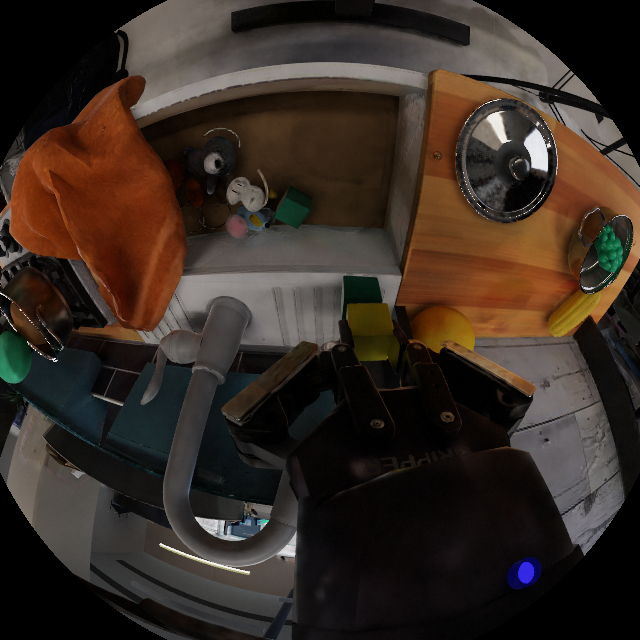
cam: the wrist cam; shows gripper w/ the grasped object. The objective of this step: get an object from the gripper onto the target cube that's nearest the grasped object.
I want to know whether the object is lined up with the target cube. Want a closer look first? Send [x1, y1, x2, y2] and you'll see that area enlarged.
[310, 250, 430, 370]
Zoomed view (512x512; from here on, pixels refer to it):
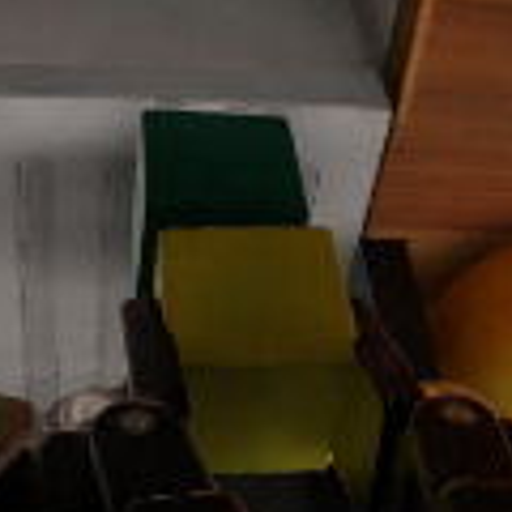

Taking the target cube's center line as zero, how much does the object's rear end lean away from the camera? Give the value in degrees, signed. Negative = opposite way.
0

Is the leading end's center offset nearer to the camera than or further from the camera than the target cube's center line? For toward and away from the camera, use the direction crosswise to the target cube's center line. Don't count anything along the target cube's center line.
Nearer

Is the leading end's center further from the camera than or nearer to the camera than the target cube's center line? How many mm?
Nearer, 7 mm

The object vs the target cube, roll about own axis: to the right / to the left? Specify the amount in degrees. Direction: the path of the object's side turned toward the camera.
Left, 3 degrees

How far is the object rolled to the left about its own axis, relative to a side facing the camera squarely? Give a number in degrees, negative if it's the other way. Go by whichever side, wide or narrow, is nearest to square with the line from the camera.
-12
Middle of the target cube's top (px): x=219, y=268
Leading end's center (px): x=237, y=285
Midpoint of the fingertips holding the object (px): x=242, y=342
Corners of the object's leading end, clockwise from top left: x=157, y=223, x=333, y=222, x=306, y=340, x=149, y=342
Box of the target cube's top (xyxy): [133, 206, 313, 324]
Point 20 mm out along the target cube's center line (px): x=228, y=352
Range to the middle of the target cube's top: 19.3 cm
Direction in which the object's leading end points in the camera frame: [0.01, -0.74, 0.67]
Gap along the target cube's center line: 11 mm
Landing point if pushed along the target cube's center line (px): x=232, y=242
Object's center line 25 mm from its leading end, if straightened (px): x=250, y=402
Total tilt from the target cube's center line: 2 degrees
